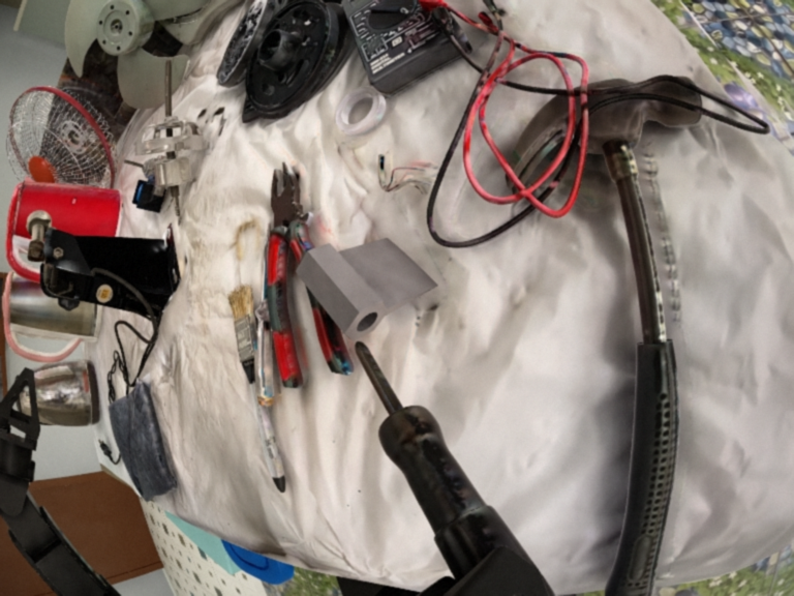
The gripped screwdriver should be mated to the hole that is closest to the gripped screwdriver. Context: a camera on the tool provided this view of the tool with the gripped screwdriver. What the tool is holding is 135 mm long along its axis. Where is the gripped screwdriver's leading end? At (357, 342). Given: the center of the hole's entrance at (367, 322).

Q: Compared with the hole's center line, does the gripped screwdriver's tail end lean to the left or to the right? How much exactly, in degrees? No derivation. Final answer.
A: Left, 7 degrees

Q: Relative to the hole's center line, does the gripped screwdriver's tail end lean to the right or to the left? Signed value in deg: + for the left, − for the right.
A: 7

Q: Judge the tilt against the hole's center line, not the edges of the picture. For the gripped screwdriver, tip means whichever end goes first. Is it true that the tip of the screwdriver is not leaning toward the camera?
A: Yes
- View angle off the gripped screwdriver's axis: 41 degrees
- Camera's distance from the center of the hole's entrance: 16.1 cm
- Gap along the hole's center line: 5 mm
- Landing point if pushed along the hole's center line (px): (350, 334)
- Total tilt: 27 degrees
